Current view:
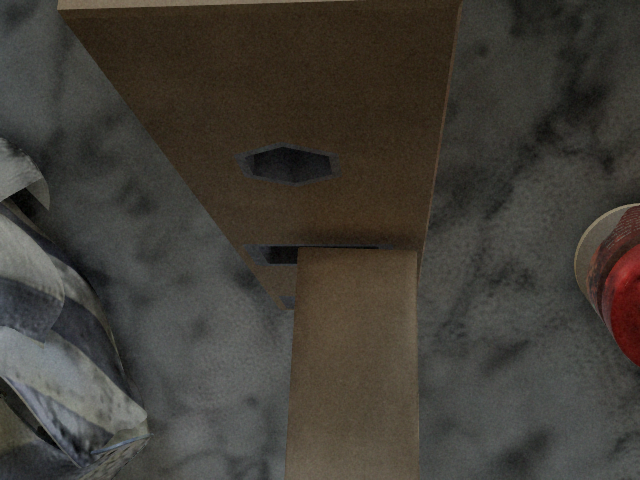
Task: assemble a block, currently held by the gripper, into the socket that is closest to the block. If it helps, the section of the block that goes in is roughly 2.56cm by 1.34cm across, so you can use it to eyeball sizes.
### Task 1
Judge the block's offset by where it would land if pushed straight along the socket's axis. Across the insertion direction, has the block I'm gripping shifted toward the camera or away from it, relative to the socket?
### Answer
It has shifted toward the camera.
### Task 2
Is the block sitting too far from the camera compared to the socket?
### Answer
No
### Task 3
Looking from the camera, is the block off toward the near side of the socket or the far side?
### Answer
Near side
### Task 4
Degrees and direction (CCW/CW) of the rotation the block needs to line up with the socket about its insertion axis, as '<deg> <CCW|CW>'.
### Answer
4 CCW
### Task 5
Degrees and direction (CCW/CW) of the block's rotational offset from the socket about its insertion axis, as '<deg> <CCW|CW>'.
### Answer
4 CW
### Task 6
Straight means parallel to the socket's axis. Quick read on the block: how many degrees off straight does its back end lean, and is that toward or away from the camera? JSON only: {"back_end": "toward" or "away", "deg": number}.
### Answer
{"back_end": "toward", "deg": 8}
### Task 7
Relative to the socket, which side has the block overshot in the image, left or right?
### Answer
Right
